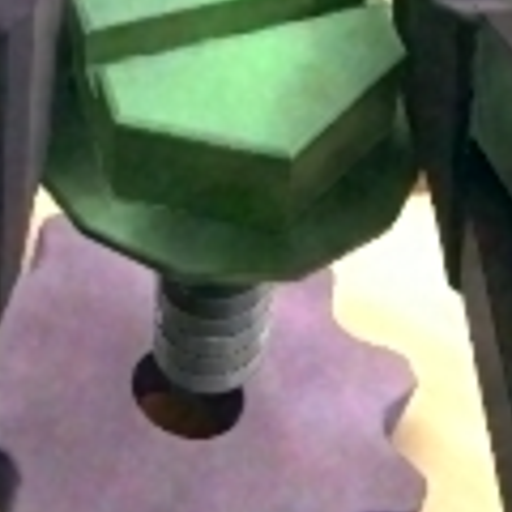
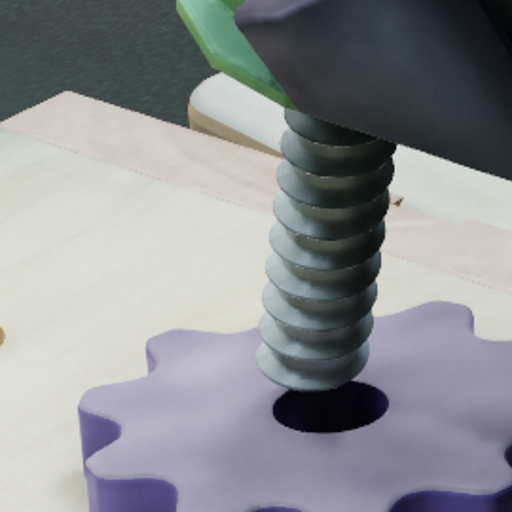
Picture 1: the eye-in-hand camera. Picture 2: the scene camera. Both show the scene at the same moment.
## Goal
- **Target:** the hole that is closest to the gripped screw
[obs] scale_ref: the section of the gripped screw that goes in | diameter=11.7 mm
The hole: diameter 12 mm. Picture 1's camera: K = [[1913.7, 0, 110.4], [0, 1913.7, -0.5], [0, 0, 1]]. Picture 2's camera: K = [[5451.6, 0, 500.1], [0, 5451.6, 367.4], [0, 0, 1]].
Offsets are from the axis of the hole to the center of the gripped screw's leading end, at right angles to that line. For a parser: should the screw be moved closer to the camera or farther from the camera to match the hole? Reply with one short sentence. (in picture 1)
It should be moved closer to the camera.

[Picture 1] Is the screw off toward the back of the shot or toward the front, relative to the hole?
Toward the back

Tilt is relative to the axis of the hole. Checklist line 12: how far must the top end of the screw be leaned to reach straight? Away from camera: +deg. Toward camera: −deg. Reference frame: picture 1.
15.2°

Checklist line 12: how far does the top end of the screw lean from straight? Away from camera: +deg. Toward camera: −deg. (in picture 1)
-15.2°
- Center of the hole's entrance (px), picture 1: (188, 390)
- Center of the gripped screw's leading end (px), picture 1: (204, 349)
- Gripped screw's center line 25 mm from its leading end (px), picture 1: (213, 227)
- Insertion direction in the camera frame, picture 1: [-0.21, 0.74, 0.64]
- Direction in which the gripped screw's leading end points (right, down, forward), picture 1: [0.01, 0.60, 0.80]
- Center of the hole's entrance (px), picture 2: (330, 405)
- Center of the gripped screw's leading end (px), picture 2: (306, 367)
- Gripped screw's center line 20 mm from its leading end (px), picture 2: (325, 217)
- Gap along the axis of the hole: 4.0 mm
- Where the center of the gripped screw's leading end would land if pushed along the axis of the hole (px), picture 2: (309, 401)
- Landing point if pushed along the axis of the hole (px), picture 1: (195, 373)

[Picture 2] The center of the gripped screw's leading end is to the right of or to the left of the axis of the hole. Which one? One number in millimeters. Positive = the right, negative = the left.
-2.1

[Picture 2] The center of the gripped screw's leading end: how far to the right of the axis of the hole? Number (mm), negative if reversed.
-2.1

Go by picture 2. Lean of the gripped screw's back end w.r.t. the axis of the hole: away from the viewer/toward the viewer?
Toward

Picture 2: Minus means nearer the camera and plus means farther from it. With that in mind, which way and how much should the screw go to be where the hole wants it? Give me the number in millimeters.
-1.2 mm

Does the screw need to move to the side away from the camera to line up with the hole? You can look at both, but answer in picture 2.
No
